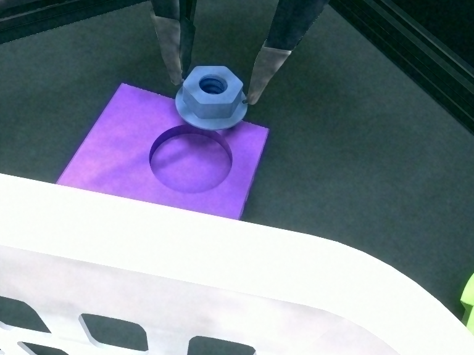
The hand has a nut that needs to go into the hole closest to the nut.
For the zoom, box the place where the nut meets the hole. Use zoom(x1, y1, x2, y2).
zoom(130, 30, 330, 230)
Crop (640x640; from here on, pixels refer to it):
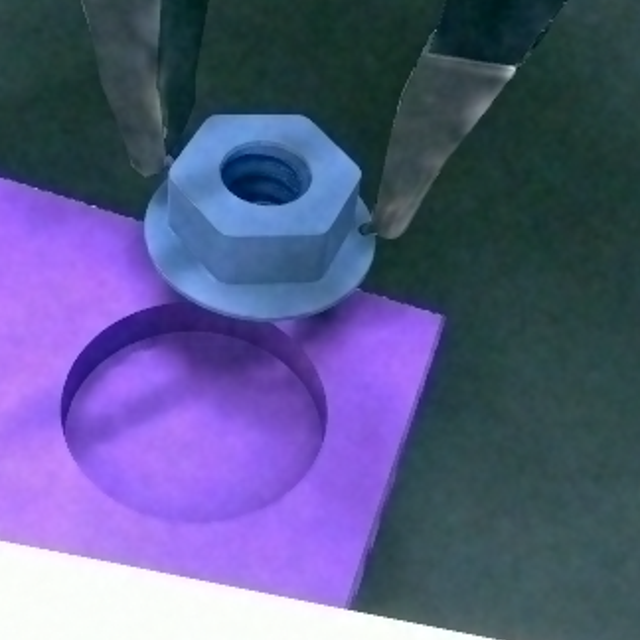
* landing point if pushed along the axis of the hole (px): [256, 289]
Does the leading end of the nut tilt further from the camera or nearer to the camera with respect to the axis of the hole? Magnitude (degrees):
nearer, 3°
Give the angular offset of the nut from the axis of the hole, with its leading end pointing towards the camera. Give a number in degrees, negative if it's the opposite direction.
3
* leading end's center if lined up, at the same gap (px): [196, 356]
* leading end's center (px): [260, 236]
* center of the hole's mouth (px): [195, 406]
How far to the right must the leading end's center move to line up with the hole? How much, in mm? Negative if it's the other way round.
-8
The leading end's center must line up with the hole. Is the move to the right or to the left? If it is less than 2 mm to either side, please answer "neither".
left
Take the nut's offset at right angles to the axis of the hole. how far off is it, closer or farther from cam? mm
farther, 23 mm
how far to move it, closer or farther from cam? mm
closer, 23 mm
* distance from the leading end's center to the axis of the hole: 24 mm
